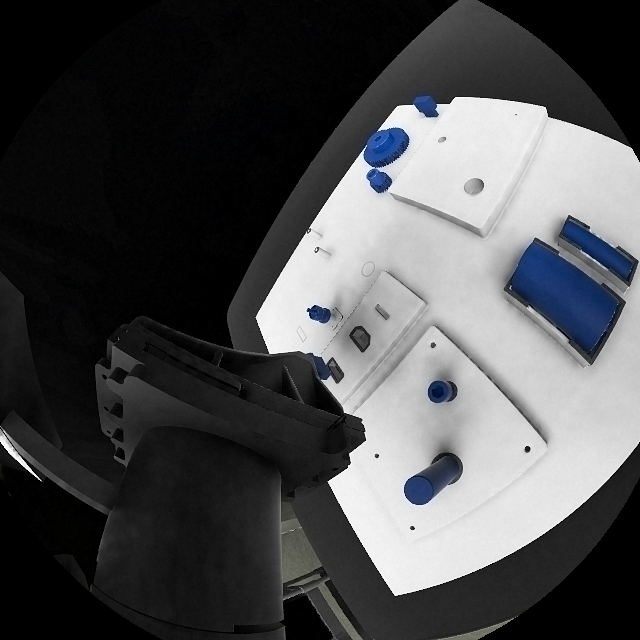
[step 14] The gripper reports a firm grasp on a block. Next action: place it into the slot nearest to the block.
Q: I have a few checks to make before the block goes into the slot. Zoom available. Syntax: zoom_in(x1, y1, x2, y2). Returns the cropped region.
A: zoom_in(300, 330, 400, 430)
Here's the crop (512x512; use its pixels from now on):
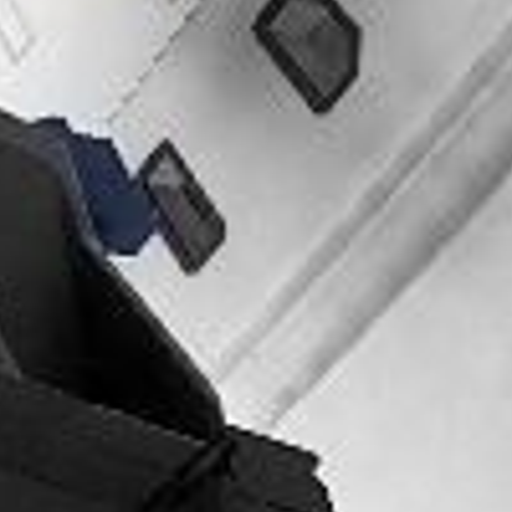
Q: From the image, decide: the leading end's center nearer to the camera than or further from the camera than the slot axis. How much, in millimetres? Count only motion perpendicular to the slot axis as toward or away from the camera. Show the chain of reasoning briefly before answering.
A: Leading end at (122, 196), slot at (177, 206)
Gap along the axis ≈ 21.9 mm
Pushed straight in, it lands at (220, 211)
Its miss has a component of 42.8 px nearer to the camera
Scale that way ≈ 4.39 px/mm
Offset = 42.8 / 4.39 = 9.7 mm
Final answer: Nearer, 9.7 mm
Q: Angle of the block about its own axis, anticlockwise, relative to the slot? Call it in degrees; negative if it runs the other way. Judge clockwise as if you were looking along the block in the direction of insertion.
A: -3
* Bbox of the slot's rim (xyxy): [140, 150, 217, 263]
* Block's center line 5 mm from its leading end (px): (97, 193)
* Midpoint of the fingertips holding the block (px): (1, 156)
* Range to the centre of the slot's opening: 21.2 cm
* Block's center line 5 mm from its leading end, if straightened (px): (97, 192)
